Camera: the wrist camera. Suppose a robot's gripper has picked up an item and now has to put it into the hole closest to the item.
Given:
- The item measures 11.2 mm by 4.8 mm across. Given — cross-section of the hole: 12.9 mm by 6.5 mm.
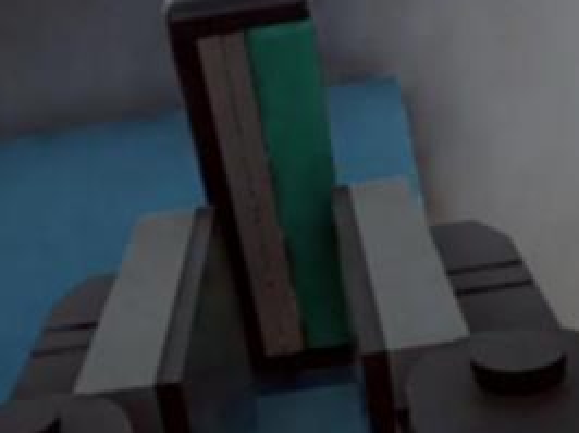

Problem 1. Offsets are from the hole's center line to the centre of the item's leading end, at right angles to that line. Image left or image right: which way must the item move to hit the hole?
Image right
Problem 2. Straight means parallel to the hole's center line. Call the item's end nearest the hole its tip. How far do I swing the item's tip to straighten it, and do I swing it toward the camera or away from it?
7°, toward the camera
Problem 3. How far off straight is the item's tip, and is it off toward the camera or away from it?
7°, away from the camera
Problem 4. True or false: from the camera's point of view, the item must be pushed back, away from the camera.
True
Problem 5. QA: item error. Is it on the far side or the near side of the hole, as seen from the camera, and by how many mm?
Near side, 1.4 mm
